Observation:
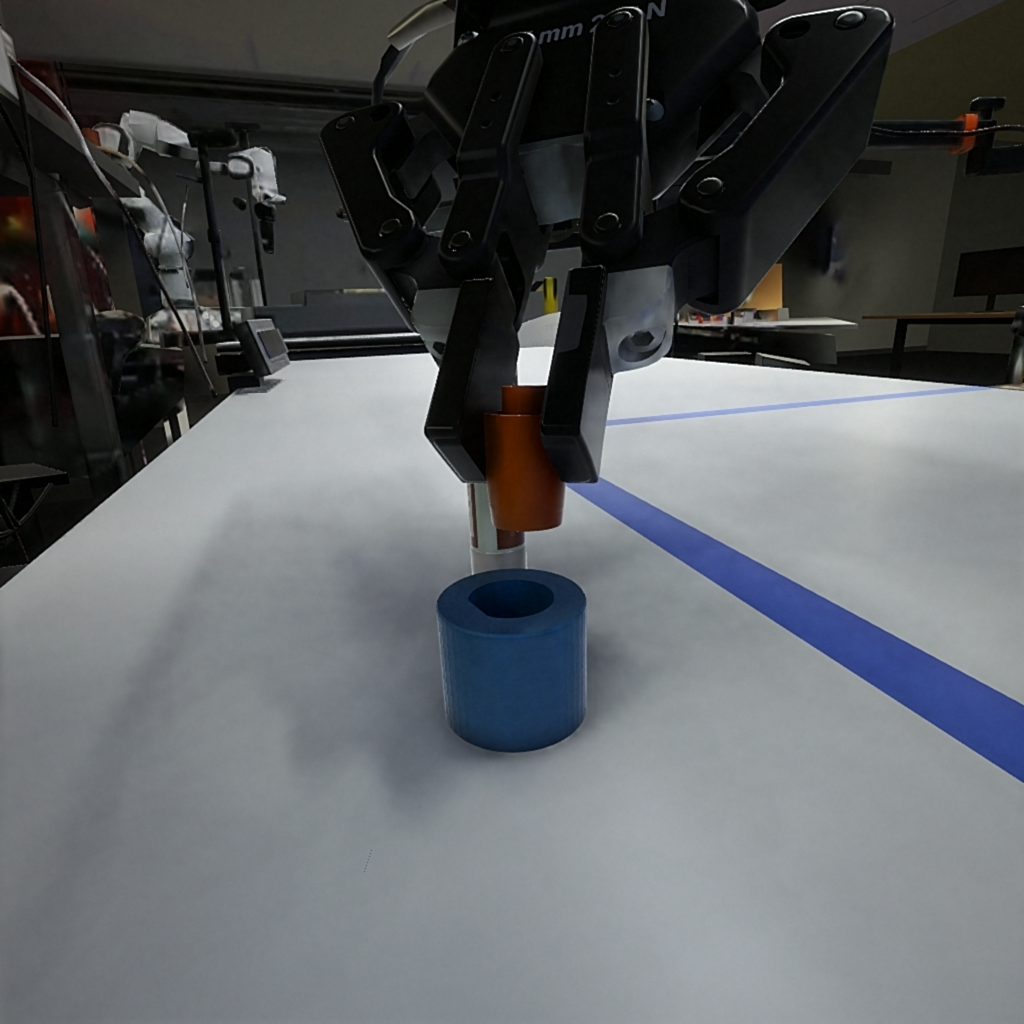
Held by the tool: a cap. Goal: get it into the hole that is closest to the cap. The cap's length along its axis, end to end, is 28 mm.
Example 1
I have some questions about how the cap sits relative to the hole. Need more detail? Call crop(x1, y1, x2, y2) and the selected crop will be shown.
crop(330, 320, 670, 660)
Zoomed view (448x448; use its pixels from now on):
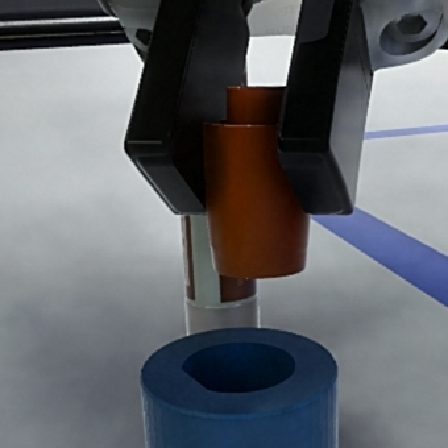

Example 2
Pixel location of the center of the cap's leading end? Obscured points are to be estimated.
[259, 267]

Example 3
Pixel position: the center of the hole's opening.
[238, 365]

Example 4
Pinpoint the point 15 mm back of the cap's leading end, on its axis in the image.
[257, 173]

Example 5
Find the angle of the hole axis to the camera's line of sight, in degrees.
64.0

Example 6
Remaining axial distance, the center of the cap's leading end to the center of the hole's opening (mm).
17.2 mm

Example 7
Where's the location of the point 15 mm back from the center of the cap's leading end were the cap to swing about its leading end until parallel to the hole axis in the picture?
[256, 175]

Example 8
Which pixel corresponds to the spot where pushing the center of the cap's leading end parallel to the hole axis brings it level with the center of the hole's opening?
[263, 365]

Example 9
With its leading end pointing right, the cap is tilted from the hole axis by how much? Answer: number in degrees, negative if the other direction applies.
-0.8

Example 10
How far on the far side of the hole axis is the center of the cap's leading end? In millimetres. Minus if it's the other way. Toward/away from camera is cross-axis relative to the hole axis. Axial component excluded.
-0.2
